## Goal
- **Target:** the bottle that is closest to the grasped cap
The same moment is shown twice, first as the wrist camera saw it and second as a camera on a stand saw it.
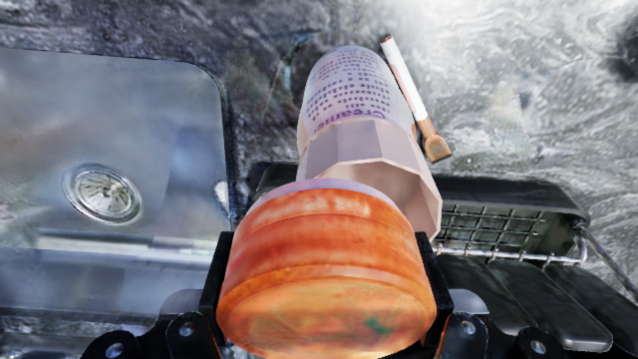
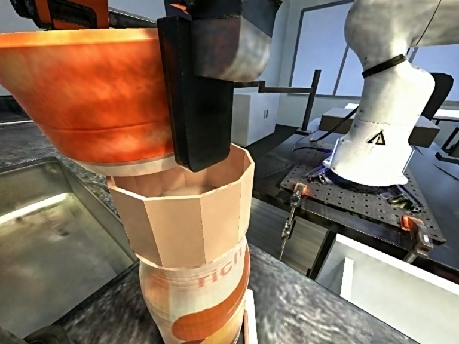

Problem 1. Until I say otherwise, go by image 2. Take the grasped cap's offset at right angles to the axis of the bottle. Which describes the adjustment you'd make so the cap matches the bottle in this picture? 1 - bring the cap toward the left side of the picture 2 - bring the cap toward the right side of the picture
2

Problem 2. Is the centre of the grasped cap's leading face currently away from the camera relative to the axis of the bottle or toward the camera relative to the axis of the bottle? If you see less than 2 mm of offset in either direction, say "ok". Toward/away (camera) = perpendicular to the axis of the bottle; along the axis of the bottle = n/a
Away

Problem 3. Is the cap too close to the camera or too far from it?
Too far

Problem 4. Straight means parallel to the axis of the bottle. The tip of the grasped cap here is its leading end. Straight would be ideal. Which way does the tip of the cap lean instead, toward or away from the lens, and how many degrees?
Away from the lens, 8°

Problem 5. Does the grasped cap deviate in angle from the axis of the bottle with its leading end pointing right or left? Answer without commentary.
Right

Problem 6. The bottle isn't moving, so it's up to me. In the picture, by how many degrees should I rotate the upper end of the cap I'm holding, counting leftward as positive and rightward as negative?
-6°
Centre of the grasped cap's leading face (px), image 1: x=323, y=235
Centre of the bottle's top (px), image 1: x=365, y=222
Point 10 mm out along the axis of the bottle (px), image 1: x=367, y=238
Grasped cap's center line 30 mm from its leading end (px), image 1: x=325, y=305
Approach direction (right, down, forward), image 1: [0.04, -0.56, 0.83]
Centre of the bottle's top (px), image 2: x=185, y=157
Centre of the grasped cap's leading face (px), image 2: x=157, y=134
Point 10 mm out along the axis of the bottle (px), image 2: x=183, y=137
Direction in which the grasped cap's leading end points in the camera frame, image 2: [0.04, 0.78, 0.62]
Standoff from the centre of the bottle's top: 9 mm
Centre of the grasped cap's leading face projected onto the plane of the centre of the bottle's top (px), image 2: x=160, y=150
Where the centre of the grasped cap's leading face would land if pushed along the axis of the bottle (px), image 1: x=323, y=221

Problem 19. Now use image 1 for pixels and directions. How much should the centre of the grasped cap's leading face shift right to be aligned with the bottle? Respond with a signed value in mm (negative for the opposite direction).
18

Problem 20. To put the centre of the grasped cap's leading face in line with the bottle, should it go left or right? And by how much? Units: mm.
Right, 18 mm
